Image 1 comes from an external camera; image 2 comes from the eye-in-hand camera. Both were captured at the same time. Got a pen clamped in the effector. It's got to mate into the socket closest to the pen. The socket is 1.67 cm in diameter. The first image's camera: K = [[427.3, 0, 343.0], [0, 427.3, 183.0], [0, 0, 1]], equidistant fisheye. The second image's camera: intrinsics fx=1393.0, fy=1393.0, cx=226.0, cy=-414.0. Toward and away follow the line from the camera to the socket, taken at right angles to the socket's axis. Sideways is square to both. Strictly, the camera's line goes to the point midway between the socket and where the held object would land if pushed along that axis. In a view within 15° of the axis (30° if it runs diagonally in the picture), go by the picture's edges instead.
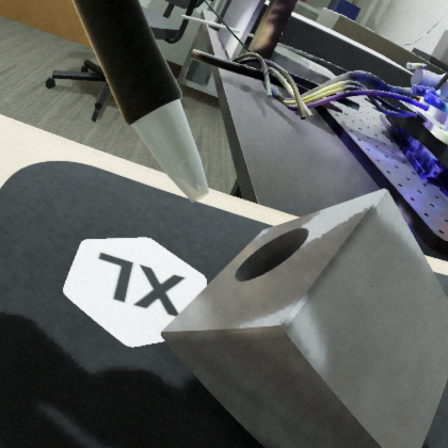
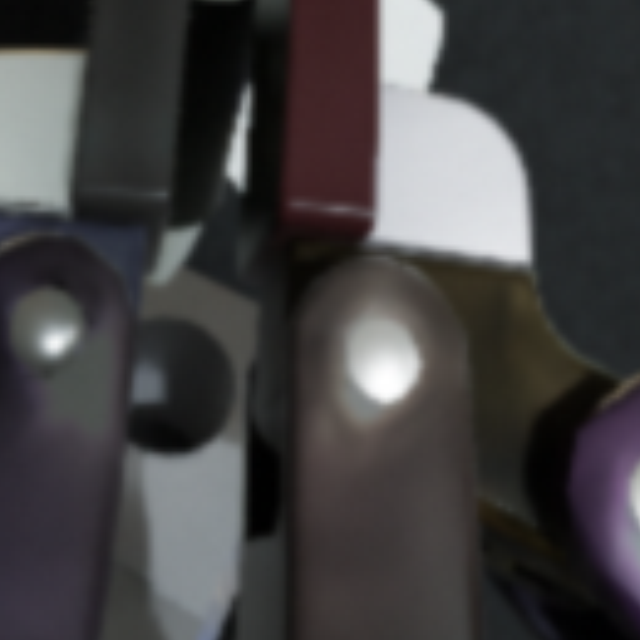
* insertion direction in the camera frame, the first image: [0.50, 0.84, 0.23]
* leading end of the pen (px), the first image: [200, 197]
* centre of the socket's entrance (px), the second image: [167, 383]

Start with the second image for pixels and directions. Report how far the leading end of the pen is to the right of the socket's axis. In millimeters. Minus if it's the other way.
-4

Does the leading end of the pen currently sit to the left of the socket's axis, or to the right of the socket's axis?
left
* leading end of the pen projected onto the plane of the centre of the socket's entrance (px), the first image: [250, 270]
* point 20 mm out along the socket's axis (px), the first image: [212, 164]
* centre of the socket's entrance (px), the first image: [271, 253]
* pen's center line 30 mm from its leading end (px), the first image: [125, 47]
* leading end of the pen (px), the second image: [157, 268]
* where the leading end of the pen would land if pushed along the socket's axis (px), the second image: [141, 350]
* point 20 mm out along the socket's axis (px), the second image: [189, 281]
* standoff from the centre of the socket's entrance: 16 mm
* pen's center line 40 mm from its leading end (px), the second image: [196, 57]

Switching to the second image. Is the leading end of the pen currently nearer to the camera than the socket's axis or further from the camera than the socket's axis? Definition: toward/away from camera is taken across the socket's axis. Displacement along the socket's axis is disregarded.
further

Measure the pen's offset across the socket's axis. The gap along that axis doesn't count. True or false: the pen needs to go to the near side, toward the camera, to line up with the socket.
True

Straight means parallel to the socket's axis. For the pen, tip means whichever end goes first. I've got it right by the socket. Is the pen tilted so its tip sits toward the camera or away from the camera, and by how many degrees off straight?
Tip away from the camera, 5°

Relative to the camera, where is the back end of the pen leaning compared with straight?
Toward the camera
